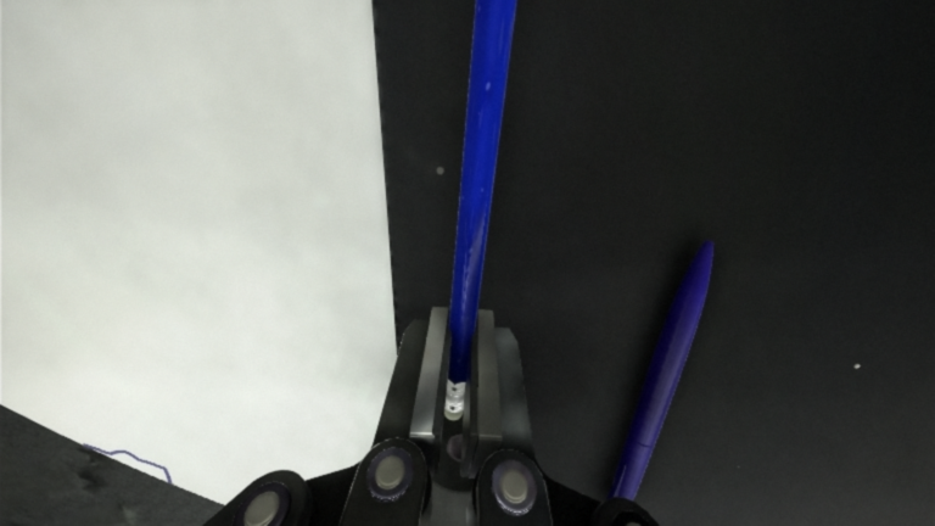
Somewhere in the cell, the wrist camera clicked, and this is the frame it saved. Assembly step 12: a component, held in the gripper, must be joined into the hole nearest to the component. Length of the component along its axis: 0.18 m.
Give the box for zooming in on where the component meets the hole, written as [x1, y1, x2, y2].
[380, 320, 530, 470]
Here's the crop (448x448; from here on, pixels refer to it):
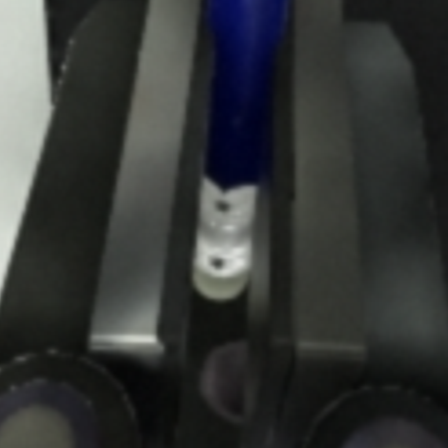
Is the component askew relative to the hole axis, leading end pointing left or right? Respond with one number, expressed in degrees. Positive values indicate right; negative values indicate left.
-1
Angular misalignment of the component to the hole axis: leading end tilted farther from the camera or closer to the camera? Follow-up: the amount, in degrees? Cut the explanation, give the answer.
Farther, 6°
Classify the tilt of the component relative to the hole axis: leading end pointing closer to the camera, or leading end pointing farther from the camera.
Farther
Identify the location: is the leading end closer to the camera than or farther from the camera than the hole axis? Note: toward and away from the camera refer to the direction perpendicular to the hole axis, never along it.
Farther
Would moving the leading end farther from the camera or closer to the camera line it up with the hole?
Closer
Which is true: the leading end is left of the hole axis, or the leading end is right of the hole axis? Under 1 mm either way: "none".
Left
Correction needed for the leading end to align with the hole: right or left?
Right
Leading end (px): (218,285)
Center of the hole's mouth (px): (245,379)
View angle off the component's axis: 38°
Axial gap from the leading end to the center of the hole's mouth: 8.9 mm
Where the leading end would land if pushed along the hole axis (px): (214,349)
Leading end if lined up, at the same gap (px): (251,314)
